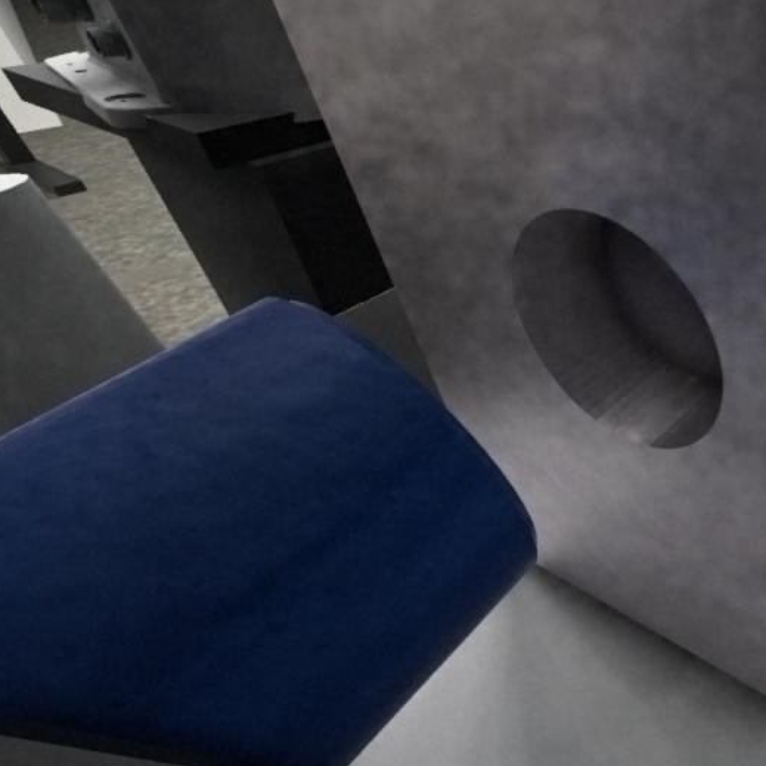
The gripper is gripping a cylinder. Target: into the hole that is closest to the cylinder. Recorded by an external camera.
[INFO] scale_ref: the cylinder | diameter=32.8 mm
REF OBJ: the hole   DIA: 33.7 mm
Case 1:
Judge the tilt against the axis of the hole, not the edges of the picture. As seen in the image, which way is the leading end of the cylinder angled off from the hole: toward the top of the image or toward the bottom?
top

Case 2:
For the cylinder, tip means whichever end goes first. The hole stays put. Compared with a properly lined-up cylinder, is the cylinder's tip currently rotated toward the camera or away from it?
The tip is rotated 5° toward the camera.

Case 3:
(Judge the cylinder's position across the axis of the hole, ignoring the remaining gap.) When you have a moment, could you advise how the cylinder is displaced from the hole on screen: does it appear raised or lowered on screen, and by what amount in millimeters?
Raised, 3 mm
